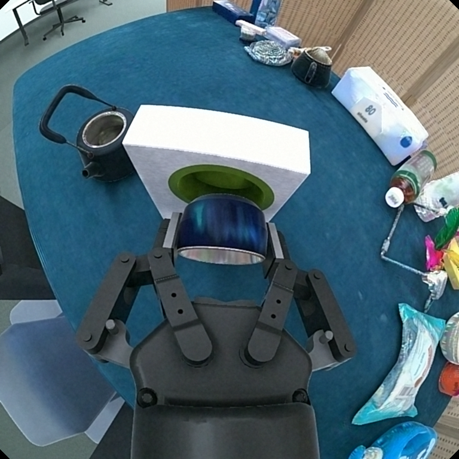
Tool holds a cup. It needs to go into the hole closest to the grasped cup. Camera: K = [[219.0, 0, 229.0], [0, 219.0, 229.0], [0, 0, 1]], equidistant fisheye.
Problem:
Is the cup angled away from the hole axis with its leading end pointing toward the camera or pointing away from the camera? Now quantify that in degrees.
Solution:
away, 0.7 degrees
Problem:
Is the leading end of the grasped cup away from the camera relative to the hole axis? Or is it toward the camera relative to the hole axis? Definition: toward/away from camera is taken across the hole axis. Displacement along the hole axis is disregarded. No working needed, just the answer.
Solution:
away
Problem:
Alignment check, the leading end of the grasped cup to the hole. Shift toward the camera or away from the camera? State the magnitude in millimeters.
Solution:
toward, 3 mm
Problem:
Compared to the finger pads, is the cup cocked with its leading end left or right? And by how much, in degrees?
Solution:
right, 0.5 degrees
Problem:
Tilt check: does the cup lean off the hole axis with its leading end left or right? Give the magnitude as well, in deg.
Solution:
left, 3.9 degrees
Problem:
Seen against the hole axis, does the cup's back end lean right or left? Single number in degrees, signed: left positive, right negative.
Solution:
-3.9
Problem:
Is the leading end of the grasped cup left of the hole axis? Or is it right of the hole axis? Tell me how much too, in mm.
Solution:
right, 5 mm
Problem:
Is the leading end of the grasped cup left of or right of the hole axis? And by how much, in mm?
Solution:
right, 5 mm
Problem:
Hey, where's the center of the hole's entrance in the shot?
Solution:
(220, 194)
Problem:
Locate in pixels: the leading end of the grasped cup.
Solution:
(225, 208)
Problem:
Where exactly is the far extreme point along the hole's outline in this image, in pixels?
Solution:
(218, 210)
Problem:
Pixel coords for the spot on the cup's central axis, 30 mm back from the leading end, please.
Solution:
(221, 248)
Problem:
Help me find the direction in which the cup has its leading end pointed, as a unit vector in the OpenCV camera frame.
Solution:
[0.08, -0.95, 0.29]
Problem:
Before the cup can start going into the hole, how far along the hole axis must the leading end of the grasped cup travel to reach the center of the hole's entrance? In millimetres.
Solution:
9 mm
